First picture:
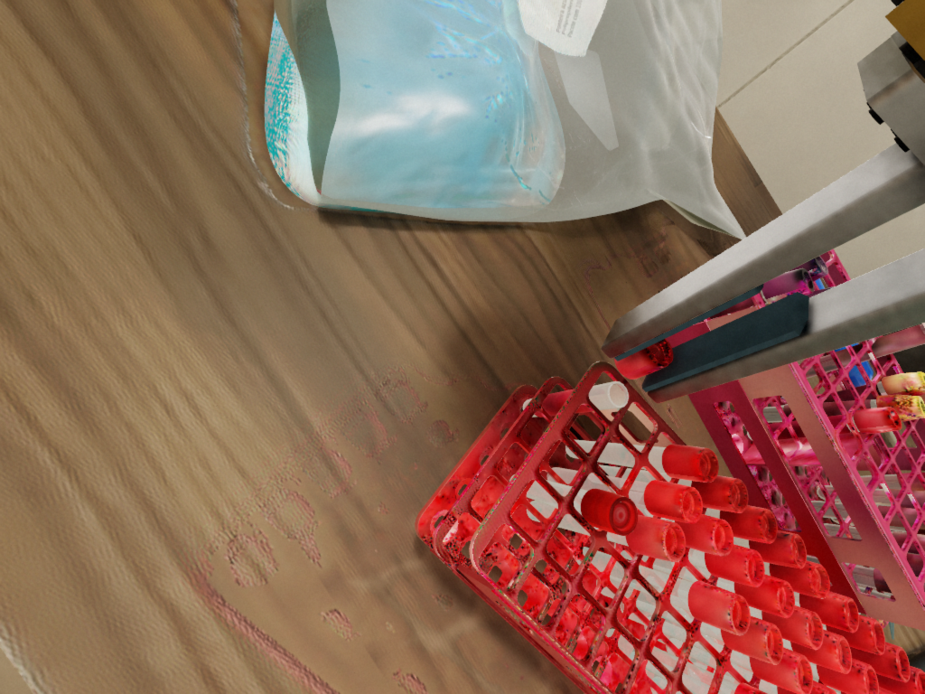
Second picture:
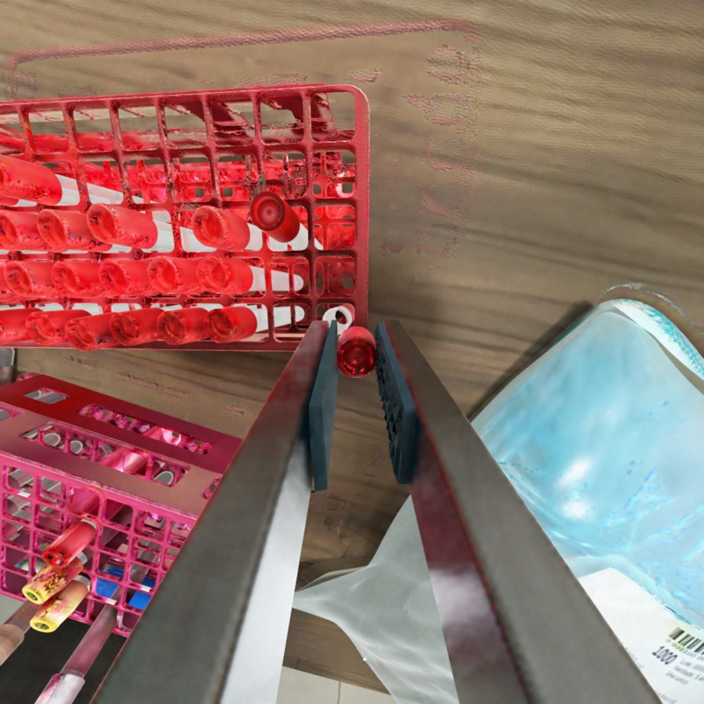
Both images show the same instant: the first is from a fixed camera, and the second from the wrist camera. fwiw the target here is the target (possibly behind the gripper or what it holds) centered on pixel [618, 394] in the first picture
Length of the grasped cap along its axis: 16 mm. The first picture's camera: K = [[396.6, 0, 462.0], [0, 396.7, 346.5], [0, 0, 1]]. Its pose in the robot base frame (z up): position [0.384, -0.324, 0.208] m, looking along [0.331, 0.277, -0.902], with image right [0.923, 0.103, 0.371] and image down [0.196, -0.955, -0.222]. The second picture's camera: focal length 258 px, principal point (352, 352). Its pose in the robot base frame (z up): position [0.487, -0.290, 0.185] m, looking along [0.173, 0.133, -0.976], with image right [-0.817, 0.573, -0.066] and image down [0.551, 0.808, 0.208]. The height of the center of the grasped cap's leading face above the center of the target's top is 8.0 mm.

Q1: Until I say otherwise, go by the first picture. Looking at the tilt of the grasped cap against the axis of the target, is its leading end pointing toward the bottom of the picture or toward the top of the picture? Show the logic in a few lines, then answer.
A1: Leading end at (627, 362)
10 mm back along its center line: (647, 354)
If it were straight, that would be at (646, 357)
The difference has a component of 3.4 px toward the top of the picture
At about 2.61 px/mm, that's 3.4 / 2.61 = 1.3 mm
Its back end leans asin(1.3 / 10) = 7° that way, so its leading end points toward the bottom of the picture
Final answer: Down

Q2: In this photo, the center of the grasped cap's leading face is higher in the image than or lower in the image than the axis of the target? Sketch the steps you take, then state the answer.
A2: Leading end at (627, 362), target at (618, 394)
Gap along the axis ≈ 8.0 mm
Pushed straight on, it lands at (613, 366)
Its miss has a component of 28.7 px toward the top of the picture
Scale that way ≈ 2.4 px/mm
Offset = 28.7 / 2.4 = 12.0 mm
Final answer: Higher

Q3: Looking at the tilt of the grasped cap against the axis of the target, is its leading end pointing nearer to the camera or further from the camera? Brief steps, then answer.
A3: Leading end at (627, 362)
10 mm back along its center line: (647, 354)
If it were straight, that would be at (646, 357)
The difference has a component of 1.3 px further from the camera
At about 1.9 px/mm, that's 1.3 / 1.9 = 0.7 mm
Its back end leans asin(0.7 / 10) = 4° that way, so its leading end points nearer to the camera
Final answer: Nearer
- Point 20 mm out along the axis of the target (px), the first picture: (657, 388)
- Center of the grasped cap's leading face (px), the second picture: (356, 344)
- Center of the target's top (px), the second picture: (335, 321)
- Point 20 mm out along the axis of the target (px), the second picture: (328, 326)
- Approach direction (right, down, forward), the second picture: [0.07, -0.21, 0.98]
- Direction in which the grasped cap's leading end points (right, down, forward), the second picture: [0.00, -0.34, 0.94]
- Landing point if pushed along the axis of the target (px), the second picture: (356, 340)

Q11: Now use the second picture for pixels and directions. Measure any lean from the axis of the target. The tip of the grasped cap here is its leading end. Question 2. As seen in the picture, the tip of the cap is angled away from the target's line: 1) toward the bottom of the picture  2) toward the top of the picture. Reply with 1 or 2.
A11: 2

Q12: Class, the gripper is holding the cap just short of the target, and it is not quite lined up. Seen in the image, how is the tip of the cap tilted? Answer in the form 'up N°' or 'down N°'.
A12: up 8°

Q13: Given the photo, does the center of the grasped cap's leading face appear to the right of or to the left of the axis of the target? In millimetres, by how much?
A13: Right, 8.9 mm

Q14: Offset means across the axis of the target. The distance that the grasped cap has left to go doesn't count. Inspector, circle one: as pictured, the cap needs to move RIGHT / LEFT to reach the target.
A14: Left
